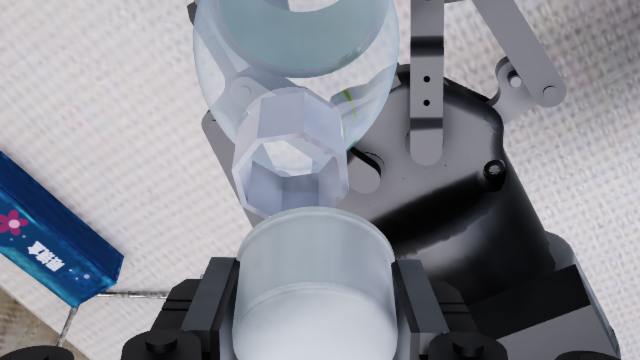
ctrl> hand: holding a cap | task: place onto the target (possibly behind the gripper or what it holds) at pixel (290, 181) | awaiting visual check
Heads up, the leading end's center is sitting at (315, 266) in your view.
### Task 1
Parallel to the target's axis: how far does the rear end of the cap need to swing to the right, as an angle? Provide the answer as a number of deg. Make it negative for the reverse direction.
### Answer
0.4

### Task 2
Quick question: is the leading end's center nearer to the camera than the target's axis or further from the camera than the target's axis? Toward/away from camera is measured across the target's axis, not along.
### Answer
further

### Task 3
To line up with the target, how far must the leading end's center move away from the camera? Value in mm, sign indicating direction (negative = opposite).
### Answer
-9.0
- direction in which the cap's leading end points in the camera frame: [0.00, -0.61, 0.79]
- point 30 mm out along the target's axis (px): (286, 274)
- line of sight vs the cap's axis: 44.3°
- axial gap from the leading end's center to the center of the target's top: 18.3 mm
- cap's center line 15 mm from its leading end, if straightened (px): (315, 319)
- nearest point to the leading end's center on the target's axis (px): (288, 234)
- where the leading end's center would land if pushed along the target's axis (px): (315, 212)
